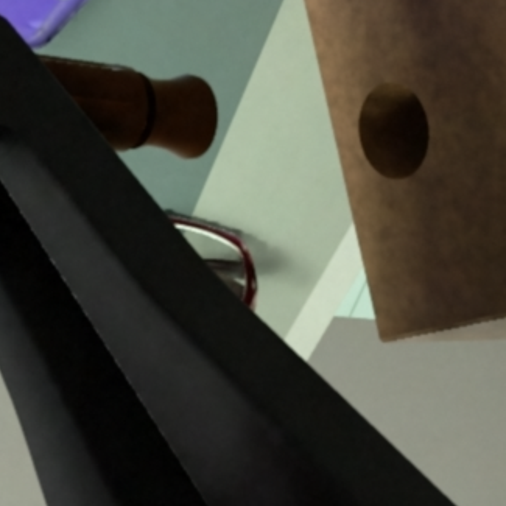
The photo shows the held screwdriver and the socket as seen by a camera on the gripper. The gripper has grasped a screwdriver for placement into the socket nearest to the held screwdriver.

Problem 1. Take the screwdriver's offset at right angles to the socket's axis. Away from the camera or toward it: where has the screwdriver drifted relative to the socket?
Away from it
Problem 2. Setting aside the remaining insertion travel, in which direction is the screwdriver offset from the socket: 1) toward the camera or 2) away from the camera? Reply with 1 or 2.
2
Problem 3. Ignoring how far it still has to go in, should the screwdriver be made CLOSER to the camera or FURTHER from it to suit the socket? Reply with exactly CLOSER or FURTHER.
CLOSER
